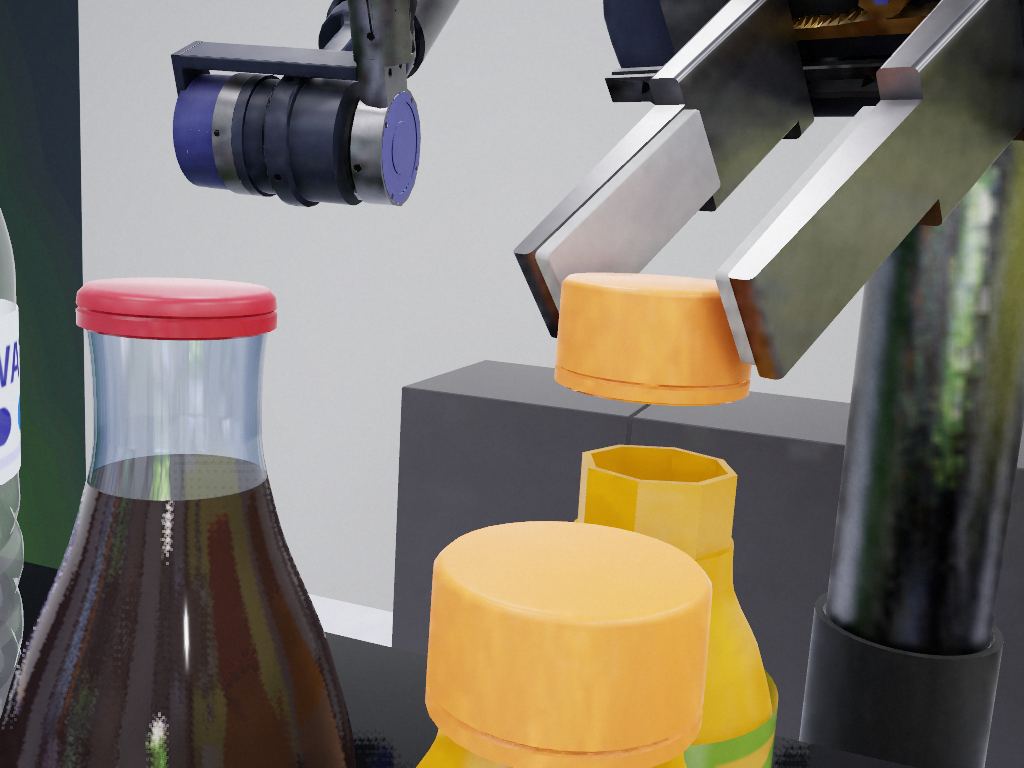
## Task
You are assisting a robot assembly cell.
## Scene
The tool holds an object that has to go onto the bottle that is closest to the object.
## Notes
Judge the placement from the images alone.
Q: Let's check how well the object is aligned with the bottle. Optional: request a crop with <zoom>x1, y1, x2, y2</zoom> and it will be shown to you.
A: <zoom>490, 190, 860, 560</zoom>
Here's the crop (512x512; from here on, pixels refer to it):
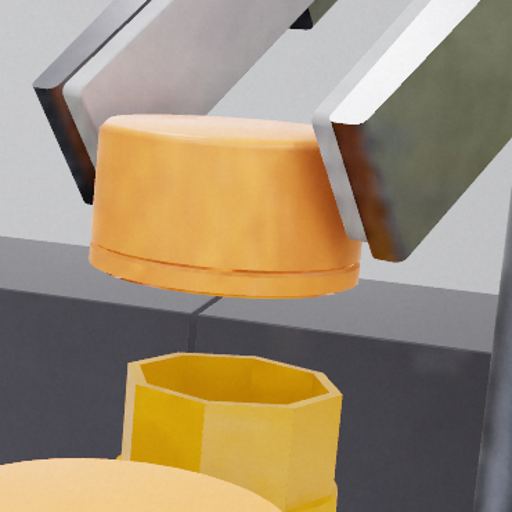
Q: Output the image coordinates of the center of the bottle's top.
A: (232,378)
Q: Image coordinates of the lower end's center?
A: (221,272)
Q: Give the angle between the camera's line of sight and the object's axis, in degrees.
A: 80°
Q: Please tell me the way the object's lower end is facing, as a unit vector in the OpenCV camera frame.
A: [-0.06, 0.98, 0.18]
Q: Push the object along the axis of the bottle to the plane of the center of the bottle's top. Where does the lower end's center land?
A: (212,380)
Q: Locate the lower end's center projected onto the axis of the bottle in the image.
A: (241,271)
